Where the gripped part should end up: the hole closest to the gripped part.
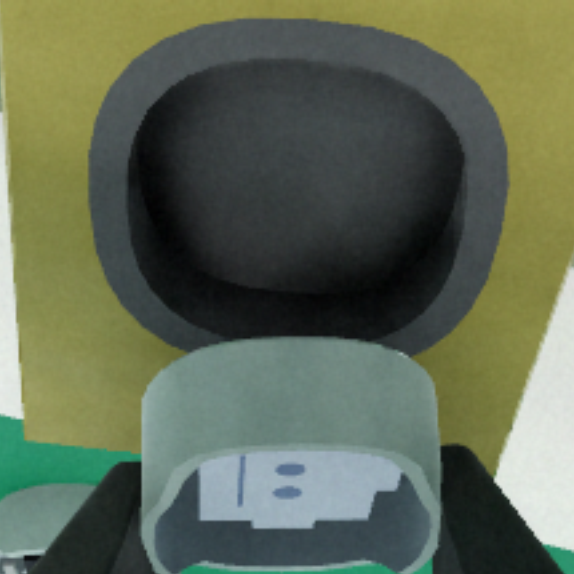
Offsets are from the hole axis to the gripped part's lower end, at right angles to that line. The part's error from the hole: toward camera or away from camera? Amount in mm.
Away from camera, 11.3 mm.

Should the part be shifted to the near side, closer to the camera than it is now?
Yes

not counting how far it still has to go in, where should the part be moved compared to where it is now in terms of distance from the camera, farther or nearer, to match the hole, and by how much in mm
nearer, 11.3 mm

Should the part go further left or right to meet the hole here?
left

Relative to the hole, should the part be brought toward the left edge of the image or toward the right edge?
It should be brought toward the left edge.

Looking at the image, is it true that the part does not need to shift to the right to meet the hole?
Yes

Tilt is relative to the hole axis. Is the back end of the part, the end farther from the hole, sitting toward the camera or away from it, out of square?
Away from it

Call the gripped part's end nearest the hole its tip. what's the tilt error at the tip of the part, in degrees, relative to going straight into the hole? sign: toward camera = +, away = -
+14°

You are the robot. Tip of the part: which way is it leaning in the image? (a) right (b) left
b

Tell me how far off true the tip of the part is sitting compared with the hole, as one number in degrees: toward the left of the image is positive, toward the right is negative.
6°

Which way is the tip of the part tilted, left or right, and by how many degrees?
Left, 6 degrees
